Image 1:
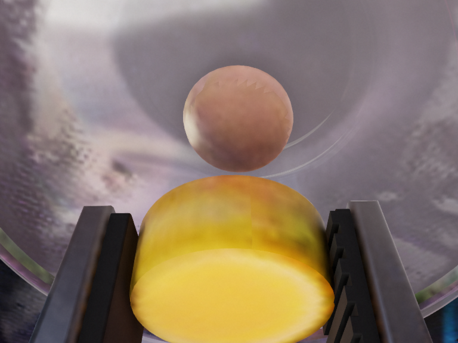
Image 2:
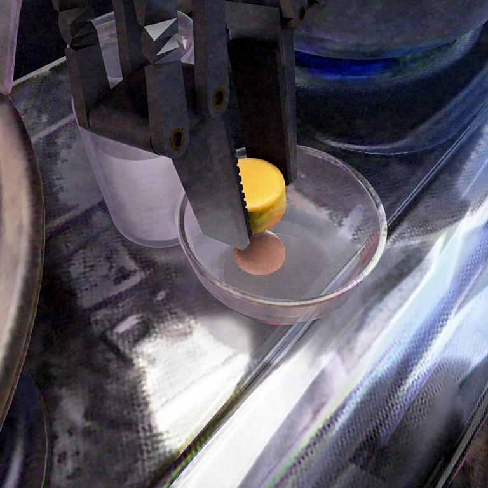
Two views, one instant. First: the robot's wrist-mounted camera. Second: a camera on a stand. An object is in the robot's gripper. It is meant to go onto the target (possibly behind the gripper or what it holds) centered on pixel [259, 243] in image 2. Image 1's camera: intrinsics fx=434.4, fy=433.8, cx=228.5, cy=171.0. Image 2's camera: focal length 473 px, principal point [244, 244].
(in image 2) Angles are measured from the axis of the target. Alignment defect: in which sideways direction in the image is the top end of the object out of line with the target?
Left
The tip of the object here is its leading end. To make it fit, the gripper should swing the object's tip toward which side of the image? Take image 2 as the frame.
Left
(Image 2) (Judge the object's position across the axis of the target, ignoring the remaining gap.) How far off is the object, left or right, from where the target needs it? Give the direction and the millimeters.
4.6 mm left
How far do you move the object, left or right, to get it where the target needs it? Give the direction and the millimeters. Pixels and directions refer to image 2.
4.6 mm right
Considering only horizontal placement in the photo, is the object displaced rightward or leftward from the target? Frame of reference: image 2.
It's displaced leftward.
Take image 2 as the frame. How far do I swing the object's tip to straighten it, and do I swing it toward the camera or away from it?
2°, away from the camera
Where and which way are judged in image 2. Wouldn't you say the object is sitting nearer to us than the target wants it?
No
